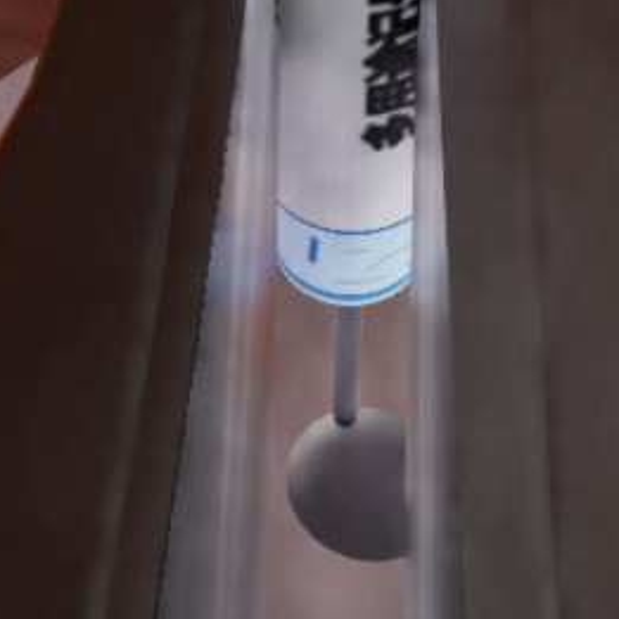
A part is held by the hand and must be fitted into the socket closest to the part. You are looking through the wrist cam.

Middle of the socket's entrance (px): (368, 483)
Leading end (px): (345, 421)
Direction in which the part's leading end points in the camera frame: [-0.04, 0.61, 0.79]
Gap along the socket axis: 2.7 mm
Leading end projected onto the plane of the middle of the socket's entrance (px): (337, 440)
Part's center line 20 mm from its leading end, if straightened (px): (403, 267)

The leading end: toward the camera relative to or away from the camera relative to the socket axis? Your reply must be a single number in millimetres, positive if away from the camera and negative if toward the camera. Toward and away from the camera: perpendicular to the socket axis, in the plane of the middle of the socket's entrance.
2.0

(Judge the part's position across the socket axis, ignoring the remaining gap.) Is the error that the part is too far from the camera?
Yes

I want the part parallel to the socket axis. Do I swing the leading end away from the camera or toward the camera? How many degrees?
4 degrees toward

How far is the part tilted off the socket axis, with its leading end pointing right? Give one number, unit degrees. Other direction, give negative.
9

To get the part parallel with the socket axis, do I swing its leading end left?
Yes
